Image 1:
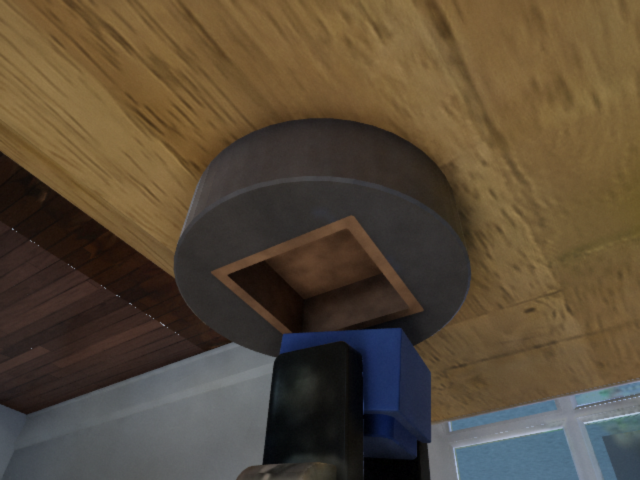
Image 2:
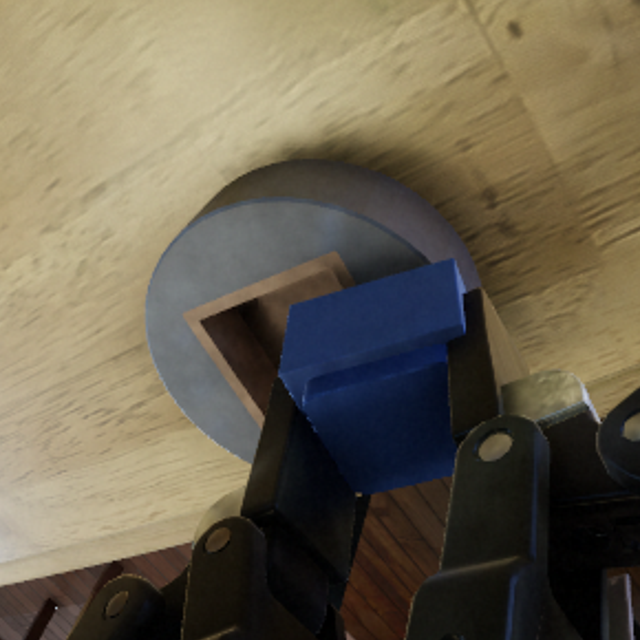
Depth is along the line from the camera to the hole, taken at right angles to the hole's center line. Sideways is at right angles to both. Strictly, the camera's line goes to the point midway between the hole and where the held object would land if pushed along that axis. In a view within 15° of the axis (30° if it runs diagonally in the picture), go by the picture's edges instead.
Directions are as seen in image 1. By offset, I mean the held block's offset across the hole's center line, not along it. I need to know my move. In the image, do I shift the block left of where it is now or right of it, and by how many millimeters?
Left of it, 10.3 mm
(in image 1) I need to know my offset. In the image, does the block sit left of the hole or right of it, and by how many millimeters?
Right of it, 10.3 mm
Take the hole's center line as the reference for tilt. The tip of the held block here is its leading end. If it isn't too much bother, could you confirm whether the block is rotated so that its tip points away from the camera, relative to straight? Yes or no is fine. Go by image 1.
No
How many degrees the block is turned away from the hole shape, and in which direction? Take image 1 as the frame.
8.6° clockwise
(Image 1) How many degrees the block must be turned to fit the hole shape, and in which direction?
8.6° counterclockwise
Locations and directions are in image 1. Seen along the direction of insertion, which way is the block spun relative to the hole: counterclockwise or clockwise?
It's spun clockwise.
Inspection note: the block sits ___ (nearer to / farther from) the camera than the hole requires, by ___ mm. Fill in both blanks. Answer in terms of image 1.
Farther from, 20.7 mm
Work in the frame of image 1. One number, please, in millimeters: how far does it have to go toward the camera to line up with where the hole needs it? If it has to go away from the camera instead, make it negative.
+20.7 mm
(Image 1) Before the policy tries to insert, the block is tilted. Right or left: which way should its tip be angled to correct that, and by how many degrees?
Left, 5.0 degrees
